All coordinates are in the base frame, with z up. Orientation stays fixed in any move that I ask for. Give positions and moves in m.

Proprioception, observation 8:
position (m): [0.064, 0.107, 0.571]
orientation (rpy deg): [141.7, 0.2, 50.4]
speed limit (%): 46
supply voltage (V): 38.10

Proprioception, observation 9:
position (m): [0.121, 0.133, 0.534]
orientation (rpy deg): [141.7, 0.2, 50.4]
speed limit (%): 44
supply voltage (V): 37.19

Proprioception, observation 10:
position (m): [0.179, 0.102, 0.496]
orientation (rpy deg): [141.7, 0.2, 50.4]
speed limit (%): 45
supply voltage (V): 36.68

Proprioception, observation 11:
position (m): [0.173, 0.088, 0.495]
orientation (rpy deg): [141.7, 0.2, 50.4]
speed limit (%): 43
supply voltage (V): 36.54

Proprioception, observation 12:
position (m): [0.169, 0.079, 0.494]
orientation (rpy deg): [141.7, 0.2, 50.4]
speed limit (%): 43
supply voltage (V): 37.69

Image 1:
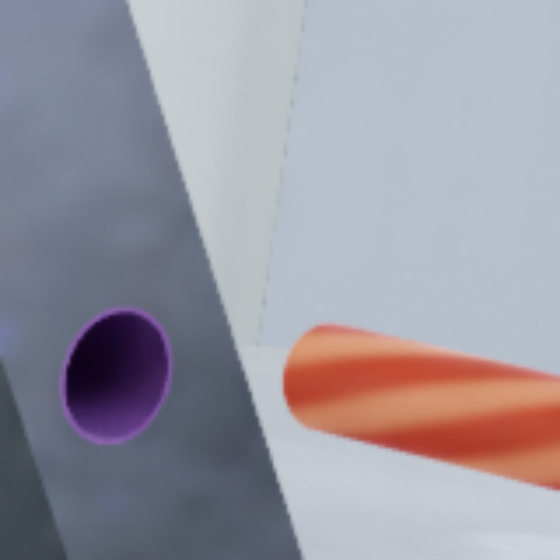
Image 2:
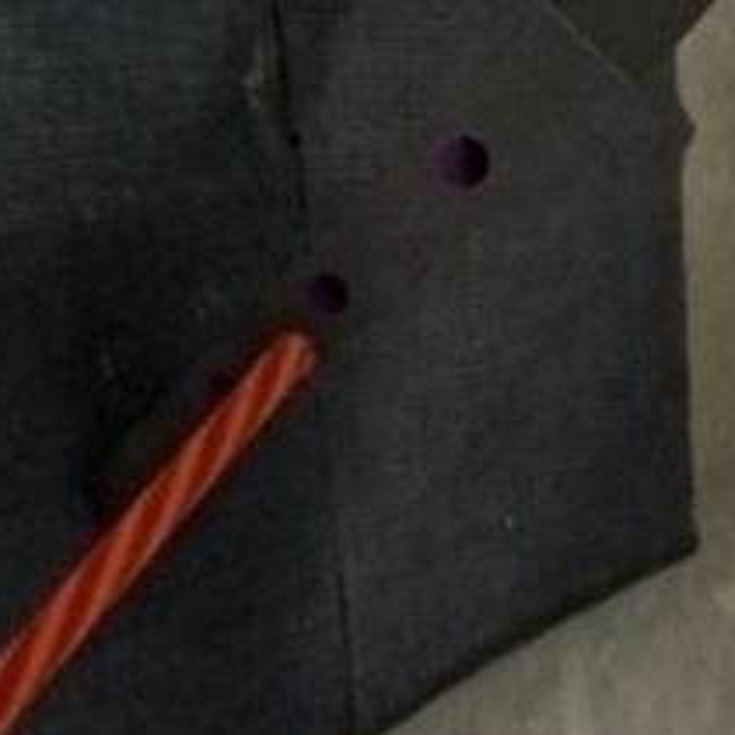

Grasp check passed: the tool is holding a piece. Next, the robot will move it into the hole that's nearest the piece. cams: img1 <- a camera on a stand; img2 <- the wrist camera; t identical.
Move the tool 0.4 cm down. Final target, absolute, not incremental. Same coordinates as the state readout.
[0.169, 0.079, 0.490]

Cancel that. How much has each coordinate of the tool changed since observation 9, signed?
[0.048, -0.054, -0.040]

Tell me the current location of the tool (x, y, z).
[0.169, 0.079, 0.494]
